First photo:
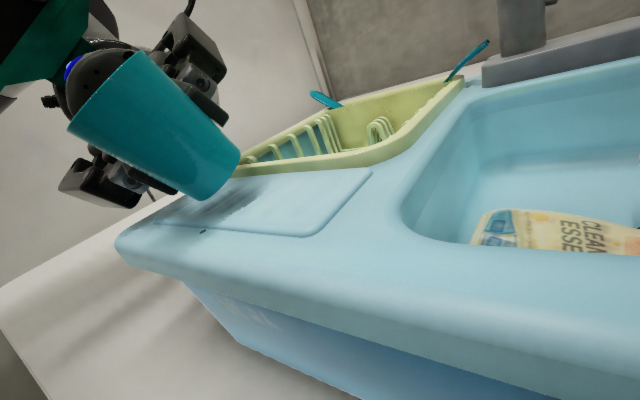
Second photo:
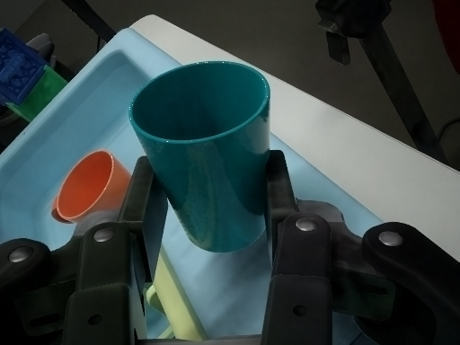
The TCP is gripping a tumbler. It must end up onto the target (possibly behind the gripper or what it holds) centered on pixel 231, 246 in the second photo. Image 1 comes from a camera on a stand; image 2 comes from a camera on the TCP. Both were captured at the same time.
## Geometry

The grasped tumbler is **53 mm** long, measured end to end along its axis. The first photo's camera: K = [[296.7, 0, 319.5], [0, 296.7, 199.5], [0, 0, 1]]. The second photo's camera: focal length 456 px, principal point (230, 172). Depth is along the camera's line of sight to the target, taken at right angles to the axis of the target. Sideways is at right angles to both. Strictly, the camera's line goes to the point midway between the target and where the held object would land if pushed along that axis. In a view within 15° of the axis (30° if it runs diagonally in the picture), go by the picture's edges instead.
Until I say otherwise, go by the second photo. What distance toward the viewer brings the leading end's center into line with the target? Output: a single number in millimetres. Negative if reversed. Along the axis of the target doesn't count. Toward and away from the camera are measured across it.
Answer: -4.4

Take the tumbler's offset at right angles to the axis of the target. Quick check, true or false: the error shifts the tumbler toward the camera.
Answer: True

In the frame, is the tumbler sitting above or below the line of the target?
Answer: Above

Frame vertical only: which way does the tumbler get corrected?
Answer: Toward the bottom

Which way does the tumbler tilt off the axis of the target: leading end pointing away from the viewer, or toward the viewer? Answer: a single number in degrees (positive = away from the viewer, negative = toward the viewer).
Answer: +13

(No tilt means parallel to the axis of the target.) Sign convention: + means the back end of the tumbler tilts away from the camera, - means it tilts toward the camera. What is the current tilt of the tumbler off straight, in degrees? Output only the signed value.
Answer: -13
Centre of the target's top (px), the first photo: (246, 194)
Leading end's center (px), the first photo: (219, 175)
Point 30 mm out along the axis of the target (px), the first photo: (220, 138)
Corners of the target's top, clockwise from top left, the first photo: (147, 219), (218, 178), (377, 162), (309, 229)
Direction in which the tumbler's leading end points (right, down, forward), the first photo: [0.62, 0.56, 0.55]
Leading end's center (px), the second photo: (226, 219)
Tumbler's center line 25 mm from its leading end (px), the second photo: (214, 169)
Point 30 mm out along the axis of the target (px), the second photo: (182, 208)
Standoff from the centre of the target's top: 14.6 mm
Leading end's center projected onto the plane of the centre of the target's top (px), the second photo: (248, 237)
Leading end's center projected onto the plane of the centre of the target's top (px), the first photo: (232, 201)
